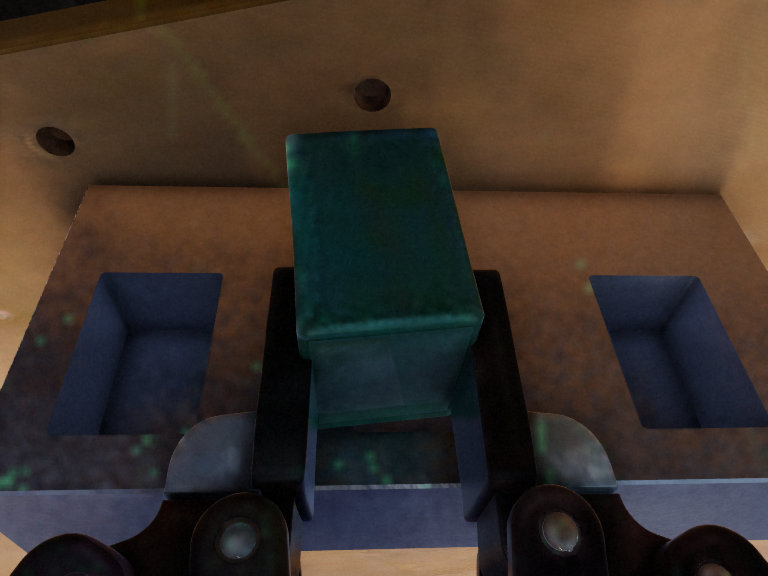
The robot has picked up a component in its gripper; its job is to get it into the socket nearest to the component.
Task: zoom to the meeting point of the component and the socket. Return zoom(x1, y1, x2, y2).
zoom(70, 100, 530, 560)
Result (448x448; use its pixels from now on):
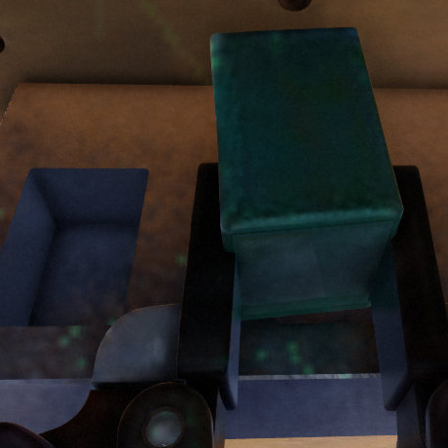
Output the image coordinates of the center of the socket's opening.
(336, 238)
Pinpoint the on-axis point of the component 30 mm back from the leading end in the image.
(295, 142)
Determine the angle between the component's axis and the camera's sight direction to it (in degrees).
30°
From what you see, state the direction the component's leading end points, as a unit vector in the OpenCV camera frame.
[-0.04, 0.57, 0.82]
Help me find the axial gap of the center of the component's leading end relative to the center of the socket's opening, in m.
0.005 m
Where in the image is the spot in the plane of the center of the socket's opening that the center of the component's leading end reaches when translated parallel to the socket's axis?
(291, 242)
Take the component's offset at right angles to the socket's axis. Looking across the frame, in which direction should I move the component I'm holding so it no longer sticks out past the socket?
To the right.
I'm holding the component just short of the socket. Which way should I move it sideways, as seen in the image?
Right.
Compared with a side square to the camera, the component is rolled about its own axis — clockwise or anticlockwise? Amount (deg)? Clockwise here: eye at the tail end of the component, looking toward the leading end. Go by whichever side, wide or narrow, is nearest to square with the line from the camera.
Anticlockwise, 9°
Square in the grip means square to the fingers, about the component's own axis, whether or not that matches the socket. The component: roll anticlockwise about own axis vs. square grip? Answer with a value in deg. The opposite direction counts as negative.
5
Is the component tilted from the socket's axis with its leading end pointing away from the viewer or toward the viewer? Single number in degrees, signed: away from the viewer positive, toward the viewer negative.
6
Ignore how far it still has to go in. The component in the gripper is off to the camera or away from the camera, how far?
To the camera, 3 mm.
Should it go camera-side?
No.
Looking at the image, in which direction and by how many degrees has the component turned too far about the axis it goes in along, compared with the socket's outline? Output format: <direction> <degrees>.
counterclockwise 5
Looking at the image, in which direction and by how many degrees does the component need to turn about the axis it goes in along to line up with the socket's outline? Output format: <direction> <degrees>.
clockwise 5
